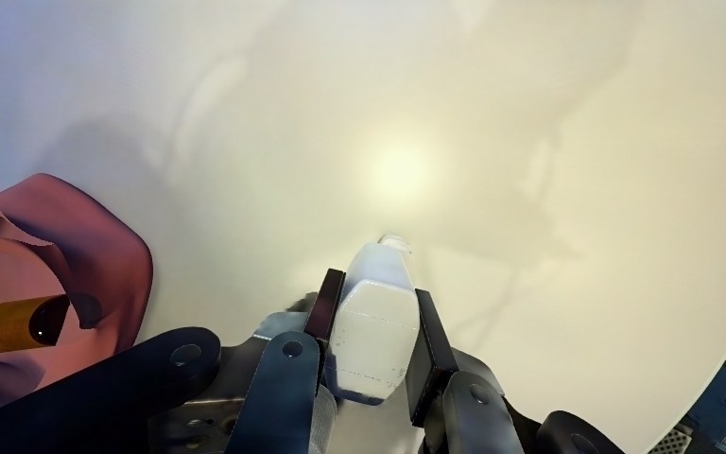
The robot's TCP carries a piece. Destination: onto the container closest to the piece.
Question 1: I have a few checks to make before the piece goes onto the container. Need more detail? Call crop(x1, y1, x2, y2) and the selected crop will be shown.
crop(300, 180, 480, 360)
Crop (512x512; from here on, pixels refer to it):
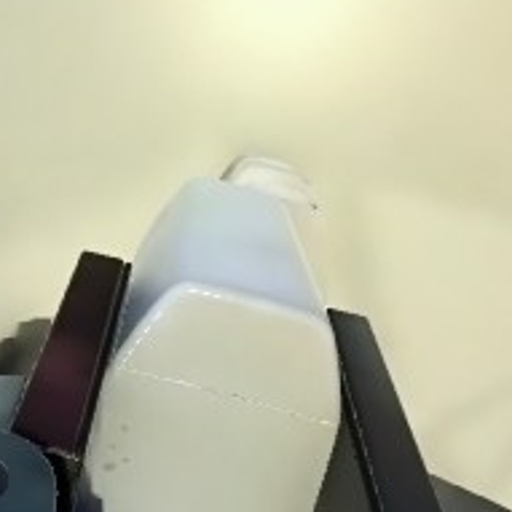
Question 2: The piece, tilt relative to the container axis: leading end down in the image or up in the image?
Up
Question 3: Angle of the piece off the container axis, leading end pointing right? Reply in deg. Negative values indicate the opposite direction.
-1.2
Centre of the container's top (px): (263, 295)
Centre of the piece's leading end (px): (205, 301)
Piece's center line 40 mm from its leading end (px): (201, 451)
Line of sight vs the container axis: 15.7°
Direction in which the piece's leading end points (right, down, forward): [0.05, -0.21, 0.98]
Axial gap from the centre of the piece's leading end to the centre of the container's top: 16 mm
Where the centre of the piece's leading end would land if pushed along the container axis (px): (207, 279)
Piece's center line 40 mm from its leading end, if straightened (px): (194, 395)
